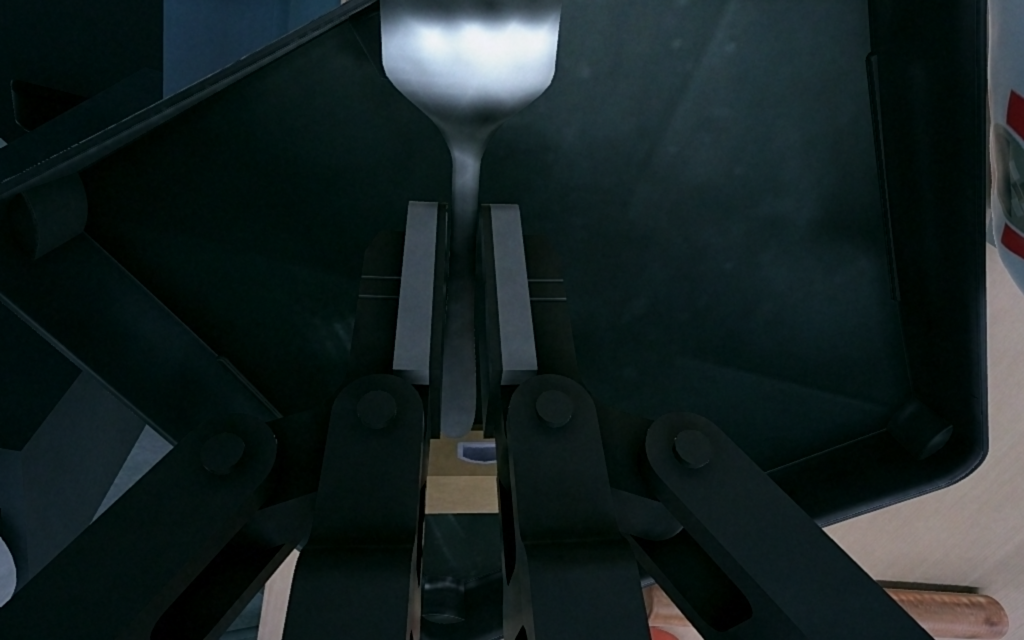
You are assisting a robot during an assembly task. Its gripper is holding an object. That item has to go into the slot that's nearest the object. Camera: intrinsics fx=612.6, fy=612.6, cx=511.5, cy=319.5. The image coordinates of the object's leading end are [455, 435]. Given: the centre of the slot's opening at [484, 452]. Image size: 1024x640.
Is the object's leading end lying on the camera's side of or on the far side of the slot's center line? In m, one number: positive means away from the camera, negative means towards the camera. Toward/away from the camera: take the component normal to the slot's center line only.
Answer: -0.0049
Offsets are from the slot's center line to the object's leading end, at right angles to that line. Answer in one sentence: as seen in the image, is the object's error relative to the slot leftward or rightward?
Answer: Its error is leftward.
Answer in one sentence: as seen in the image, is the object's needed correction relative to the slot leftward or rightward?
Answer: Its needed correction is rightward.
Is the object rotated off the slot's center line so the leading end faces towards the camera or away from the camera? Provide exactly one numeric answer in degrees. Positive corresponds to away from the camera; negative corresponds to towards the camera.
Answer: 0
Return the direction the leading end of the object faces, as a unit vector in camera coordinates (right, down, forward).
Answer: [-0.10, 0.57, 0.82]
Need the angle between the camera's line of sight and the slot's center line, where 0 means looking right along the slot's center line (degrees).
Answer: 22
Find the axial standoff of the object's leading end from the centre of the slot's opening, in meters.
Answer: 0.0225
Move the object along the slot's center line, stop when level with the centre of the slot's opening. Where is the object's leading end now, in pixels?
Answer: [452, 462]
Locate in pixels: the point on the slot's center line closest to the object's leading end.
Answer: [489, 425]
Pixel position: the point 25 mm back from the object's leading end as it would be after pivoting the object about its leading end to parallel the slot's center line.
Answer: [458, 399]
